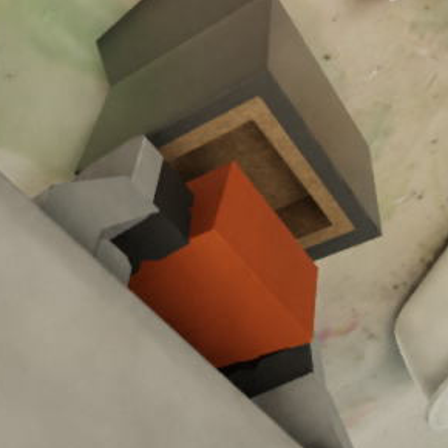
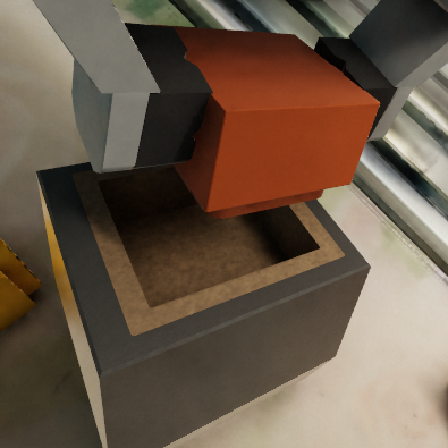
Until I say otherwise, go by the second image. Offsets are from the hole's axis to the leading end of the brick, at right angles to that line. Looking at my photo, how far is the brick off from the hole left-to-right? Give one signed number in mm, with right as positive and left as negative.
+5.8 mm
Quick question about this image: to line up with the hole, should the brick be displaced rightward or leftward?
It should be displaced leftward.
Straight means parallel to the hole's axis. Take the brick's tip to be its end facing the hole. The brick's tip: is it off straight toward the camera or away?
Toward, by 5°.
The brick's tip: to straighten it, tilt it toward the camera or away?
Away, by 5°.
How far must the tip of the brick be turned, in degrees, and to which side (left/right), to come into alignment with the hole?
4 degrees, right
